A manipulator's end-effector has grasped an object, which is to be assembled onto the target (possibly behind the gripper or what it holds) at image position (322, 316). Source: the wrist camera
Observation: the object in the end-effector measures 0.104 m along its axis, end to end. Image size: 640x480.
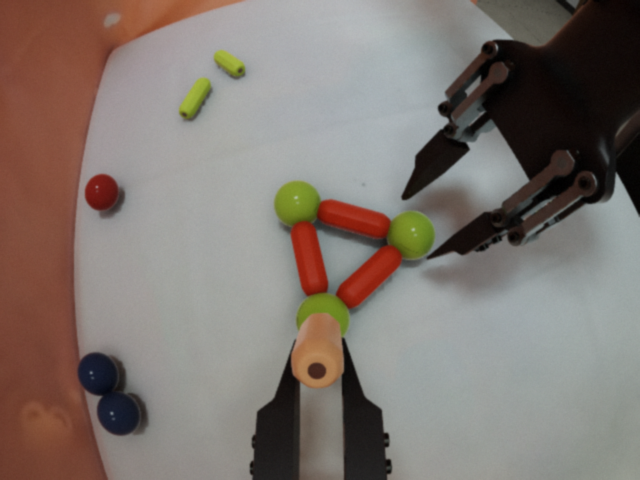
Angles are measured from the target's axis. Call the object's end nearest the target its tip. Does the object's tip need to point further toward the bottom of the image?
Yes
